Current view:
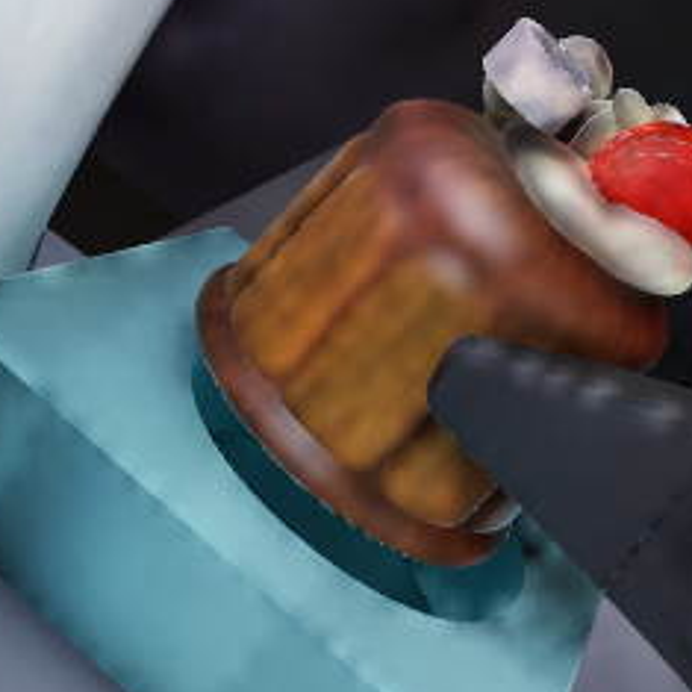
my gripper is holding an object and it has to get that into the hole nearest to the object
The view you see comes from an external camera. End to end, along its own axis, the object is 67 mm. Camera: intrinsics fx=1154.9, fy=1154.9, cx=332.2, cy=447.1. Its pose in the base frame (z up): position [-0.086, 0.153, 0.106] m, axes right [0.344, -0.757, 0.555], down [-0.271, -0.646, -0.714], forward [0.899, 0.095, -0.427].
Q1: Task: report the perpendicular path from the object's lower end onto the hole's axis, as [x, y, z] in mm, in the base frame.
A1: [-1.5, -6.9, 0.0]
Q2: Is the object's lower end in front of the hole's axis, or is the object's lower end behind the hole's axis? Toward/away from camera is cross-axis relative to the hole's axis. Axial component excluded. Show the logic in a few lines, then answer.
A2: Bottom at [350, 415], hole at [364, 464]
Gap along the axis ≈ 4.3 mm
Pushed straight in, it lands at [335, 434]
Its miss has a component of 5.4 px away from the viewer
Scale that way ≈ 2.57 px/mm
Offset = 5.4 / 2.57 = 2.1 mm
Final answer: behind
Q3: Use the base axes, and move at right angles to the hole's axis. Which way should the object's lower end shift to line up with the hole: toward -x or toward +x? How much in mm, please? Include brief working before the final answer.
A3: Move to the right ≈ 6.7 mm, along [0.09, -1.00, 0.00]
Move away from the viewer ≈ -2.1 mm, along [1.00, 0.09, 0.00]
x: 6.7 × 0.09 + -2.1 × 1.0 = -1.5 mm
Final answer: -x, 1.5 mm
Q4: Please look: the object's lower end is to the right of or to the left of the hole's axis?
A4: left
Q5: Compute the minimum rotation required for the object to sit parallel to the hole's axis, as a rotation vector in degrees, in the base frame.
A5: [-5, 0, 0]
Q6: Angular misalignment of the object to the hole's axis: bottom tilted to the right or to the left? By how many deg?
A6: left, 4 degrees
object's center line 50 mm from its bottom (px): [566, 180]
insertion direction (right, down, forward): [-0.55, 0.71, 0.43]
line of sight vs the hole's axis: 65 degrees
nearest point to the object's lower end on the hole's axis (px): [380, 444]
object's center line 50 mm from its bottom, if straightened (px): [545, 162]
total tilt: 5 degrees
